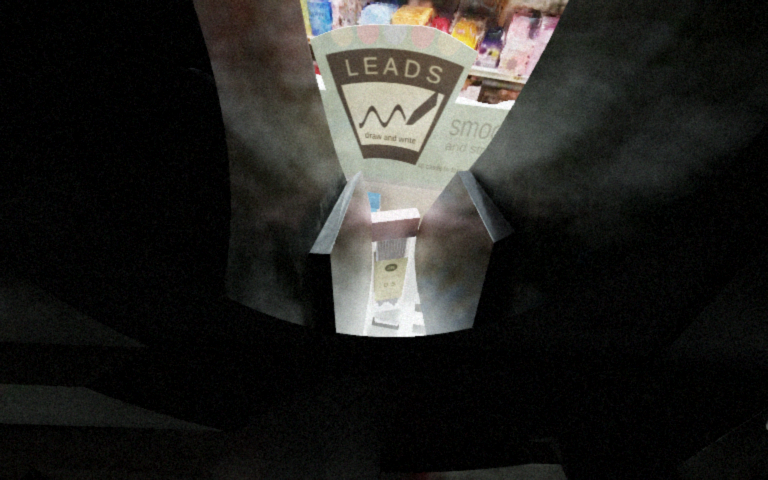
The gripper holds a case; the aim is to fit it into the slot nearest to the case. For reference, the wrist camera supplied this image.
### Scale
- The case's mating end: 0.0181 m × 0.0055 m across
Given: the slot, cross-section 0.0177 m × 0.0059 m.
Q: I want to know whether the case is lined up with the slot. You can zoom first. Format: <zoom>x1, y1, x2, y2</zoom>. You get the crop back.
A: <zoom>320, 220, 450, 350</zoom>
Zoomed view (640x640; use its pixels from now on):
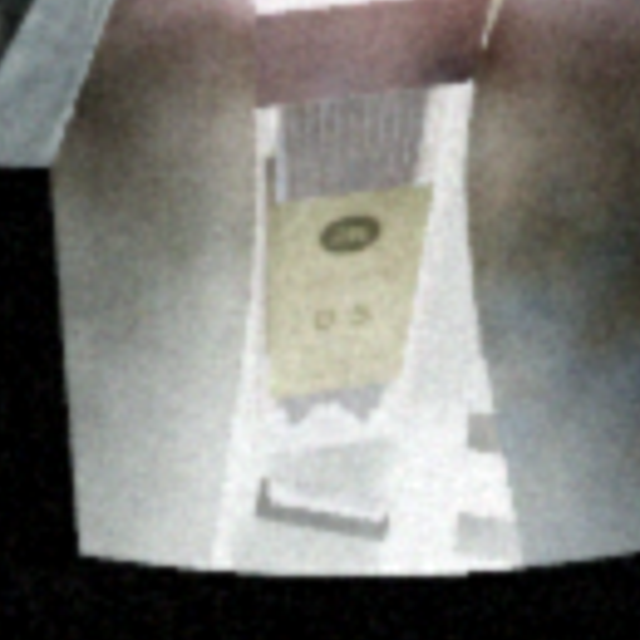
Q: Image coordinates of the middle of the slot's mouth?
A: (322, 508)
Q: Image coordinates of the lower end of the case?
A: (325, 426)
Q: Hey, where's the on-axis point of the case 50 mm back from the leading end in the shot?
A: (347, 167)
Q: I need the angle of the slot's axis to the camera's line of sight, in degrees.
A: 19 degrees
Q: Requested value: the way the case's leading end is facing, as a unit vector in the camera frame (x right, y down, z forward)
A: [-0.03, 0.63, 0.78]
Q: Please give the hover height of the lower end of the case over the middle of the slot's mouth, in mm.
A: 28 mm
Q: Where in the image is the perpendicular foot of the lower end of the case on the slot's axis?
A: (328, 427)
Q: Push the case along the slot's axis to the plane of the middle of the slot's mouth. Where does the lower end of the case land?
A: (320, 507)
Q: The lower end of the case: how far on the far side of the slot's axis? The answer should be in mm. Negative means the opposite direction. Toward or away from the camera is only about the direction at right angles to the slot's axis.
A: 0
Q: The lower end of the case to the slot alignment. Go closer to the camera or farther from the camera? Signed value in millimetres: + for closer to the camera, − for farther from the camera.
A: 0
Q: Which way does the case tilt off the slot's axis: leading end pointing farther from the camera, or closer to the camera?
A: Closer
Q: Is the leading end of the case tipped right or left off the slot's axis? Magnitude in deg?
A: Left, 1 degree
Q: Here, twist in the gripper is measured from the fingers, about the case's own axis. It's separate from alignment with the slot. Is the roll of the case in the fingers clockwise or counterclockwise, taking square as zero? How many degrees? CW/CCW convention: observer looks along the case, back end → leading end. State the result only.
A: Counterclockwise, 12 degrees
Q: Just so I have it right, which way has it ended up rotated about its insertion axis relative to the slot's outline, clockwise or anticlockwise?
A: Anticlockwise
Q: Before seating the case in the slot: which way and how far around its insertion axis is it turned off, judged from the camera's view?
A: counterclockwise 20°
